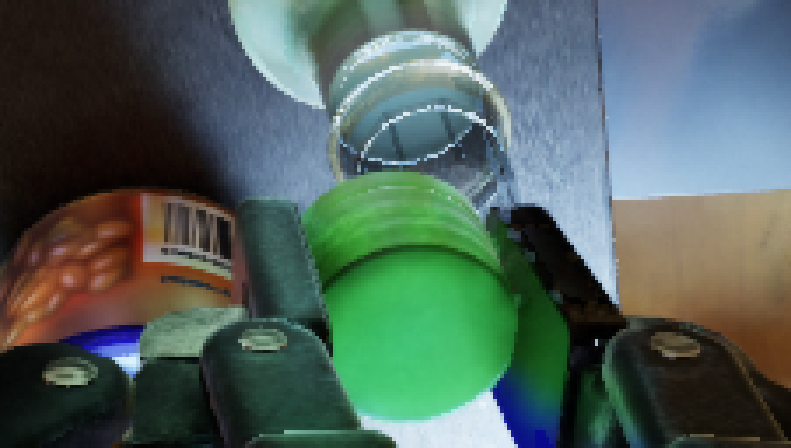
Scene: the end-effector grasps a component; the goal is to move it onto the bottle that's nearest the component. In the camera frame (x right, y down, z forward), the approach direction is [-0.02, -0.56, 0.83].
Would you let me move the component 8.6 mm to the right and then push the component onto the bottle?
Not yet. Tilt the component's rear end 7° away from the viewer, pivoting on its leading end. Then make that move, and guide it straight on.

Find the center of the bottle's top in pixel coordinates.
(445, 220)

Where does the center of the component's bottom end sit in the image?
(385, 258)

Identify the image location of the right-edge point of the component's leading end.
(486, 229)

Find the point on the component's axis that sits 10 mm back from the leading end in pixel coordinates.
(399, 302)

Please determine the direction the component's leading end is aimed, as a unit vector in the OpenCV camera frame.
[0.00, -0.45, 0.89]

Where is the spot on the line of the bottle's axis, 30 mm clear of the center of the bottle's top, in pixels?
(501, 386)

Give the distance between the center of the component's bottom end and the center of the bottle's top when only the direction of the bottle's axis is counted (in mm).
4.5

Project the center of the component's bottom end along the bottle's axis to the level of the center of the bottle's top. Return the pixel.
(380, 236)
